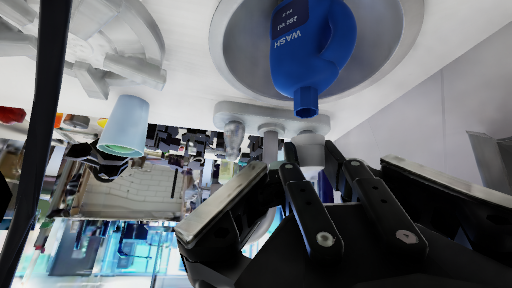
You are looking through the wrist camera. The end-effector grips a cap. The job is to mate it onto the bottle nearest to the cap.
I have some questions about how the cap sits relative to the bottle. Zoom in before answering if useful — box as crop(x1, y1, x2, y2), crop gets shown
crop(270, 80, 370, 180)
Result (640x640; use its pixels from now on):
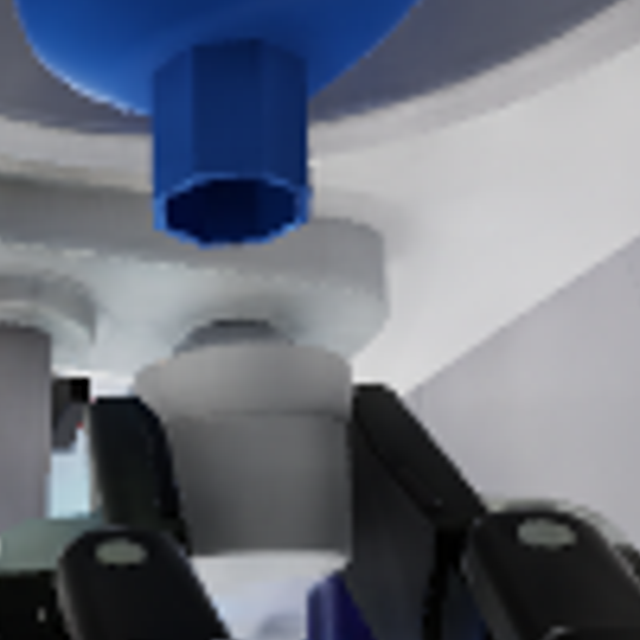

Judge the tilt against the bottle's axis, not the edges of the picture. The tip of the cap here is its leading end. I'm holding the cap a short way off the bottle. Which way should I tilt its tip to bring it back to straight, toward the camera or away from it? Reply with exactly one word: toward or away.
away

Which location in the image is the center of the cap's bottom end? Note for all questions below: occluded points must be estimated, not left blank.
(238, 375)

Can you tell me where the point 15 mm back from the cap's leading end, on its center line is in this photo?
(249, 500)

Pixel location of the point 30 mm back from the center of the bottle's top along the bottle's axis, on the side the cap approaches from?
(239, 442)

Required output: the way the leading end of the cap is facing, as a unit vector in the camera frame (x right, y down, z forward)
[-0.02, -0.96, 0.27]

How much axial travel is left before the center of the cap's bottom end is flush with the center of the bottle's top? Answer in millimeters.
22 mm

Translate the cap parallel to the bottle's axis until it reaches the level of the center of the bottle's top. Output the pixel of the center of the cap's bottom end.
(233, 213)
